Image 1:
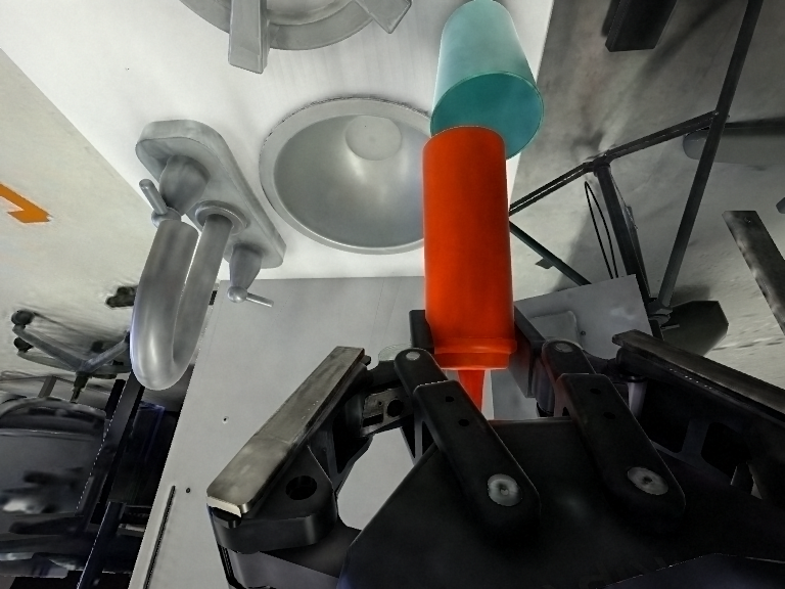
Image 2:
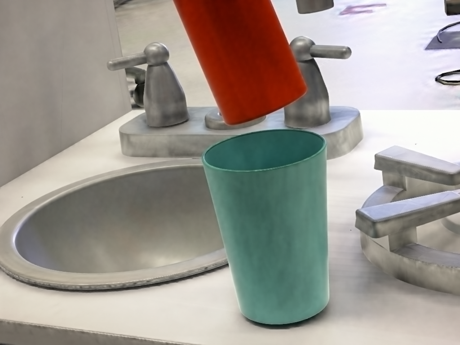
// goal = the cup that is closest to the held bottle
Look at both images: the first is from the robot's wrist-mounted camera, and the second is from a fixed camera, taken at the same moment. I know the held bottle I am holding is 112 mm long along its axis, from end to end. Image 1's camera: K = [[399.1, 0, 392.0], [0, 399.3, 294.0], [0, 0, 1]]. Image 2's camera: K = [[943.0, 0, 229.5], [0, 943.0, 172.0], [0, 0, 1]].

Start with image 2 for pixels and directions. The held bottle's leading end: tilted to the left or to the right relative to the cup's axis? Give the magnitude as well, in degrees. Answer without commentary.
Right, 15 deg
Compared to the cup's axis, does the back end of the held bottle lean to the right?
No
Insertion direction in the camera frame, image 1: [0.04, -0.88, 0.48]
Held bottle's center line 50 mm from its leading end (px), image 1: (466, 261)
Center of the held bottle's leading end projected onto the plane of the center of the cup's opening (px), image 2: (271, 140)
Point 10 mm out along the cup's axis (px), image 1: (487, 140)
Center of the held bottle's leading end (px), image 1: (462, 149)
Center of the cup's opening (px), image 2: (263, 148)
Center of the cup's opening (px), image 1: (485, 124)
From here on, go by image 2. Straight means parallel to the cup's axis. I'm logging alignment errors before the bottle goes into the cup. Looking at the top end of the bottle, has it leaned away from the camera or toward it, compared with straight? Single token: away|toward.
away
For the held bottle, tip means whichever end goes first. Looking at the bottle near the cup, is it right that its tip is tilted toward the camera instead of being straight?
Yes
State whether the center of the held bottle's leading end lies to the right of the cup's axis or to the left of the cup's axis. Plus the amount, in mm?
Right, 3.5 mm
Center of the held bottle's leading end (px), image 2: (267, 108)
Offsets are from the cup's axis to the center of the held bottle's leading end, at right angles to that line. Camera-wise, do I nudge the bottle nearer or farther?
nearer
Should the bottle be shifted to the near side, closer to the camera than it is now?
Yes
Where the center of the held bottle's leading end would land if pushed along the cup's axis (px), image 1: (461, 128)
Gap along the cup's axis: 13.3 mm
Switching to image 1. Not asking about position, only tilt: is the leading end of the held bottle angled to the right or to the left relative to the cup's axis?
Right
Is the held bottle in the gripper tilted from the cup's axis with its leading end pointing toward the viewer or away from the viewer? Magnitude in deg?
Toward, 17 deg
